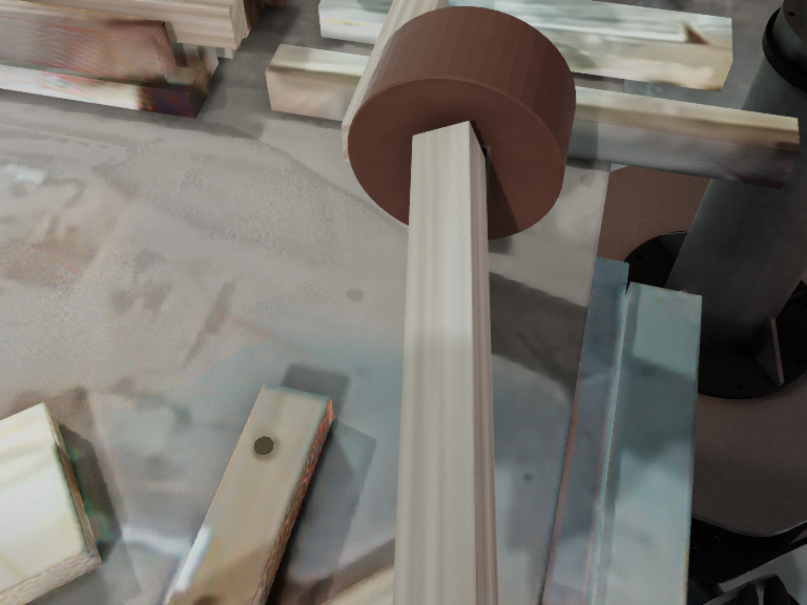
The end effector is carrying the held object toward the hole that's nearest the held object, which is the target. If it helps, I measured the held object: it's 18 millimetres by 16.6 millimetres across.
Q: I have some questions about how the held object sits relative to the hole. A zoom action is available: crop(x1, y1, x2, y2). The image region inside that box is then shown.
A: crop(240, 0, 620, 380)
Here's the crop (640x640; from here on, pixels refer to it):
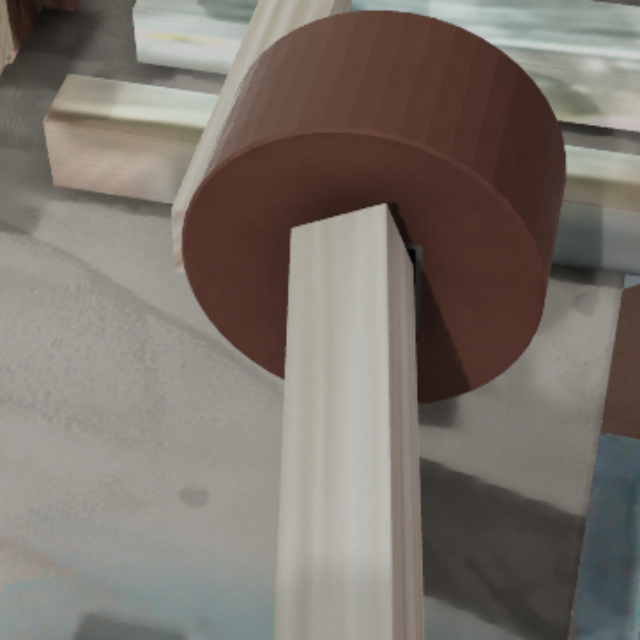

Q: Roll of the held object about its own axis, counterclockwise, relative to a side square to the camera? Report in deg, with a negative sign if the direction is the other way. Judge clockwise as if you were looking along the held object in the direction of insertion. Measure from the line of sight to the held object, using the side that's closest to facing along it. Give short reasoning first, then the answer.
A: Across its leading end, its midline runs from (306, 259) to (400, 234)
Square to the camera, that would run from (303, 247) to (402, 246)
So it's rolled about 19° counterclockwise
Final answer: +19

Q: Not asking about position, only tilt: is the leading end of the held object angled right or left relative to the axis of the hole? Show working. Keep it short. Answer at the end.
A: Leading end at (353, 247)
50 mm back along its center line: (351, 468)
If it were straight, that would be at (289, 456)
The difference has a component of 63.0 px right
At about 6.25 px/mm, that's 63.0 / 6.25 = 10.1 mm
Its back end leans asin(10.1 / 50) = 12° that way, so its leading end points left
Final answer: left

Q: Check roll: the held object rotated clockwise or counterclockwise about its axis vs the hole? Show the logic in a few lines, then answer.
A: Across its leading end, its midline runs from (306, 259) to (400, 234)
Matched to the hole, that would run from (303, 247) to (402, 246)
So it's rolled about 18° counterclockwise
Final answer: counterclockwise

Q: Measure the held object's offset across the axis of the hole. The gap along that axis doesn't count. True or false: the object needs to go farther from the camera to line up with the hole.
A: True

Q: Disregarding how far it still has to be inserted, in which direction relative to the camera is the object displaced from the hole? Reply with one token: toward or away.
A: toward
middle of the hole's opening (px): (358, 282)
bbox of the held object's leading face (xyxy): [290, 201, 413, 289]
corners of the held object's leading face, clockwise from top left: (290, 227), (386, 201), (413, 266), (321, 289)
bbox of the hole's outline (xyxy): [301, 235, 416, 328]
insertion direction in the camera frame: [0.24, -0.78, 0.58]
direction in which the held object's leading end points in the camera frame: [0.04, -0.82, 0.57]
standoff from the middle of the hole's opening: 6.4 mm
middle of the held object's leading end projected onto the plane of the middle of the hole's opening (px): (360, 223)
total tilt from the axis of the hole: 12 deg
